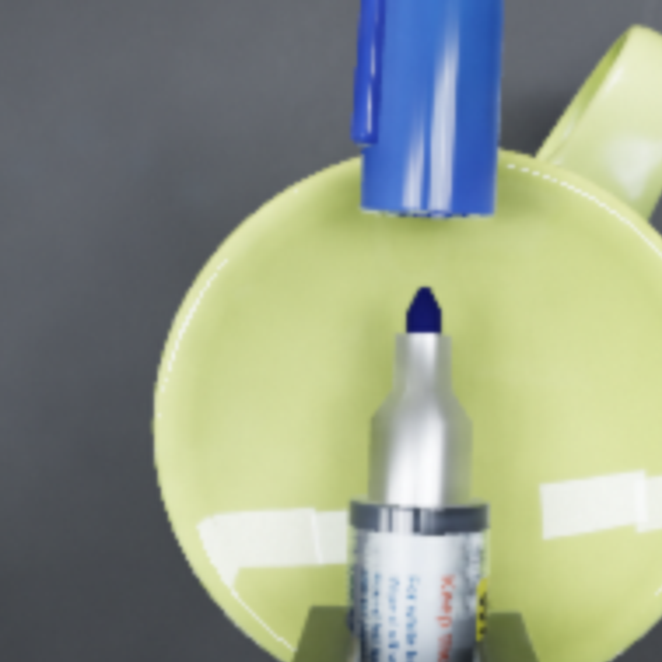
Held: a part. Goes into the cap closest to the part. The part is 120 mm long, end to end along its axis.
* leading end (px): [425, 285]
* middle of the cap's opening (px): [427, 215]
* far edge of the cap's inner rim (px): [427, 217]
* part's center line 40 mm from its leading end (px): [417, 595]
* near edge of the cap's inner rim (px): [427, 212]
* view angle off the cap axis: 87.3 deg
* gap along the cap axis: 9.2 mm
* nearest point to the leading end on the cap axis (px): [424, 285]
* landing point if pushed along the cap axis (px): [428, 214]

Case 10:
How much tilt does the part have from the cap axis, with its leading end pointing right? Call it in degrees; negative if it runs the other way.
-0.9

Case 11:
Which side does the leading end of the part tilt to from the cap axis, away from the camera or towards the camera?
away

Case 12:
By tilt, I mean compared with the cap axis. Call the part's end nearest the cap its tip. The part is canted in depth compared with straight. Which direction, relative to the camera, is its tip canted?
Away from the camera
